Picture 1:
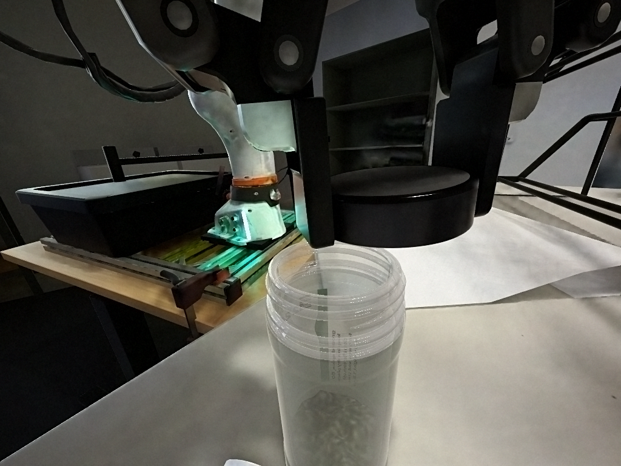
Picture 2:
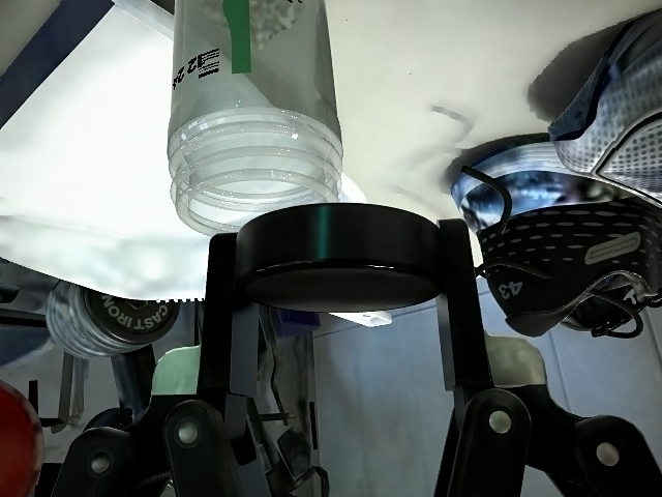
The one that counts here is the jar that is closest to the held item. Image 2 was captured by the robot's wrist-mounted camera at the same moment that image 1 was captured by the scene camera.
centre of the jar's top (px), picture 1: (332, 260)
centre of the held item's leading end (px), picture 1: (386, 215)
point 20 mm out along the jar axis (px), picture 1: (332, 201)
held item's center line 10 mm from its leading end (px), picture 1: (386, 187)
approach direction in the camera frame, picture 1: [0.04, 0.93, 0.35]
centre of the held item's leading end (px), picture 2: (339, 242)
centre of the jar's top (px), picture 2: (259, 214)
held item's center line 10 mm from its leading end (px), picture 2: (339, 281)
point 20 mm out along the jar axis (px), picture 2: (261, 287)
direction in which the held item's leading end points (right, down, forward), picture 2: [0.00, -0.95, 0.32]
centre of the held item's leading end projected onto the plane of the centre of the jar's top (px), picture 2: (335, 199)
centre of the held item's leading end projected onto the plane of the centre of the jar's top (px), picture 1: (383, 247)
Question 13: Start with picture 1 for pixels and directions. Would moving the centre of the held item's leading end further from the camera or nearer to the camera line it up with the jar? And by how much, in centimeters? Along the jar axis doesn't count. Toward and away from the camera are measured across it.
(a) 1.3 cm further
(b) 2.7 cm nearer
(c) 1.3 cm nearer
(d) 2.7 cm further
c
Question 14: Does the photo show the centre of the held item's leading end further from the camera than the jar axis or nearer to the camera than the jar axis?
further
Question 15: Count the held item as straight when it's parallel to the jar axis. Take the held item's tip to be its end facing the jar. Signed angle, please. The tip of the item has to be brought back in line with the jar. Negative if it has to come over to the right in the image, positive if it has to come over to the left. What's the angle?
4°
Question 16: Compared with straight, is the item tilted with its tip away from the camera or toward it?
It's tilted with its tip away from the camera.
